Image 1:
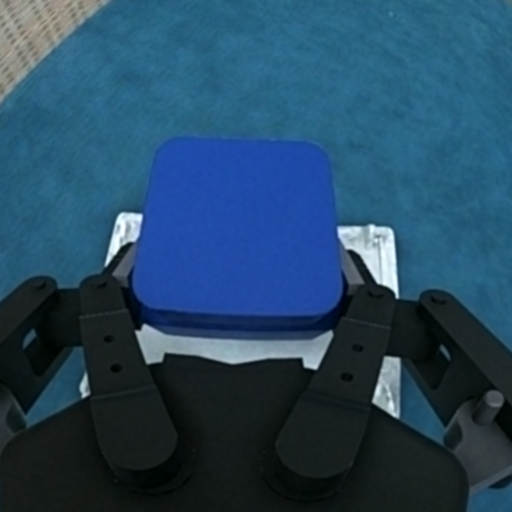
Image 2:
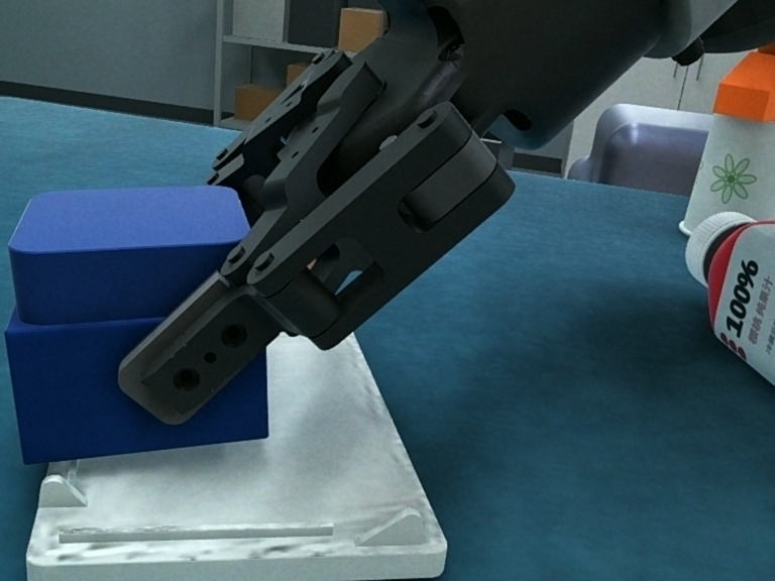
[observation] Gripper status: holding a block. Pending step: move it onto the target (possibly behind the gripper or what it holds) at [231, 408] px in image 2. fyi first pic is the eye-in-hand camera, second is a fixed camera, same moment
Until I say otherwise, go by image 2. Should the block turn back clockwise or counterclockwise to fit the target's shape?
clockwise
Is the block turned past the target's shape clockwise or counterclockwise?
counterclockwise
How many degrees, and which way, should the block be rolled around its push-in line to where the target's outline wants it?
2° clockwise.
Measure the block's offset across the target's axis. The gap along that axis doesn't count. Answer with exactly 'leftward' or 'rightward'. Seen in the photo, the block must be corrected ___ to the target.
rightward
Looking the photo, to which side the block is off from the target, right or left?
Left
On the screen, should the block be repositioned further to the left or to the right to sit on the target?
It should be repositioned further to the right.
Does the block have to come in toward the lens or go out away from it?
out
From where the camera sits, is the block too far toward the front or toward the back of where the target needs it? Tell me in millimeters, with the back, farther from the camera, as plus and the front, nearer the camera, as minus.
-4.0 mm
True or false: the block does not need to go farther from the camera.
False
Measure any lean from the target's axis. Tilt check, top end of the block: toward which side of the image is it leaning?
Left
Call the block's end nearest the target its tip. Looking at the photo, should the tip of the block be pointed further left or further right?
It should be pointed further left.
